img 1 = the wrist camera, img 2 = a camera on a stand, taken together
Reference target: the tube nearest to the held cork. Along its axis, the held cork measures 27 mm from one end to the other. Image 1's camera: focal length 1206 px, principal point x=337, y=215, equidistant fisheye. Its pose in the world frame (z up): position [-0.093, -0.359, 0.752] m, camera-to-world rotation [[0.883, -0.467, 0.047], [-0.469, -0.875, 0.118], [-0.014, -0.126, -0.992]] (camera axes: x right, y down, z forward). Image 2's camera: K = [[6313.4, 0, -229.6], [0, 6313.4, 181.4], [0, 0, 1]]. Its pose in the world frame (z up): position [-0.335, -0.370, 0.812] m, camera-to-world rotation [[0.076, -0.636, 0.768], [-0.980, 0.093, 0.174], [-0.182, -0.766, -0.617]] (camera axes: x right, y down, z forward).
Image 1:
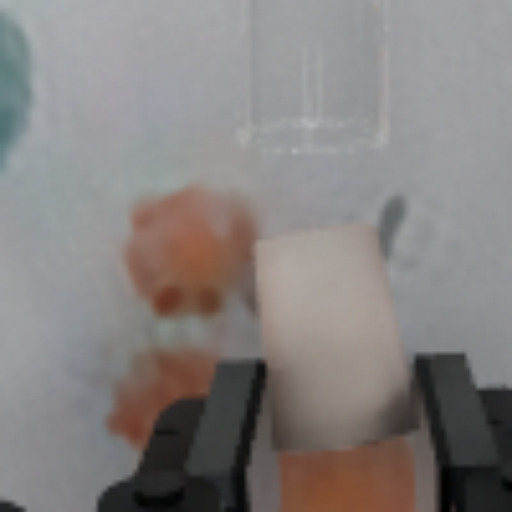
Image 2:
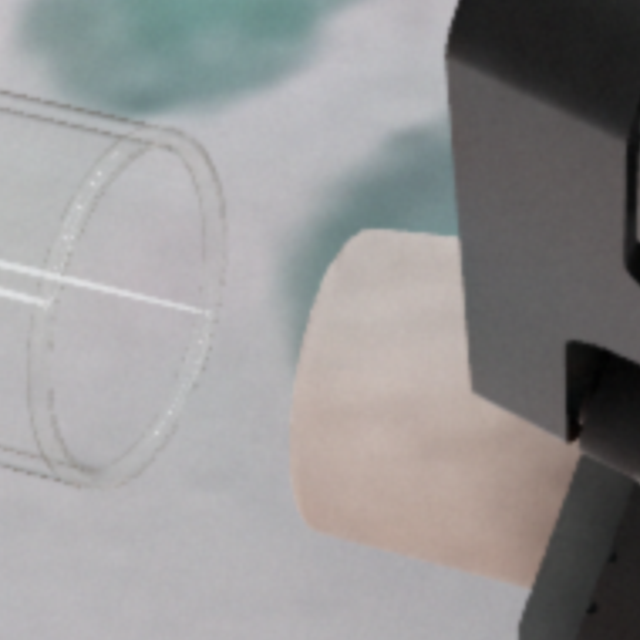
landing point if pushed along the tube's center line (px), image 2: x=140, y=330
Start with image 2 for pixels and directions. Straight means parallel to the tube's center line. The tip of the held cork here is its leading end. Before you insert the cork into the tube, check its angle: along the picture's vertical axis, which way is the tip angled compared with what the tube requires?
Down
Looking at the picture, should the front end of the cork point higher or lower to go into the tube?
higher
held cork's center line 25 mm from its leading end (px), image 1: x=345, y=424
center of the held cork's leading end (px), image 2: x=337, y=379
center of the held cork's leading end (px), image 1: x=314, y=232
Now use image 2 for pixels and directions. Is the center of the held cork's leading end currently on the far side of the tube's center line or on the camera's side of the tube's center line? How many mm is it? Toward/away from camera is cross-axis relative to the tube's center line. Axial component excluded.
far side, 1 mm
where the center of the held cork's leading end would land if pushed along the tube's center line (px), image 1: x=312, y=142
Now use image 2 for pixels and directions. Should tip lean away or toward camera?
away
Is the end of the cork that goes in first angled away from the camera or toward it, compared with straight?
toward
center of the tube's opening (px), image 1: x=313, y=140
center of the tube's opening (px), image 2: x=138, y=311
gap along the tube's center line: 12 mm
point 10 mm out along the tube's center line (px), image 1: x=314, y=217
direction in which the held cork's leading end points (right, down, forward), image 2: [-0.91, -0.16, 0.38]
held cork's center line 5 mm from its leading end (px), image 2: x=429, y=396
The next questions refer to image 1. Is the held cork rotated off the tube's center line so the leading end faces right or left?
left
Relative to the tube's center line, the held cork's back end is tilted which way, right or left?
right
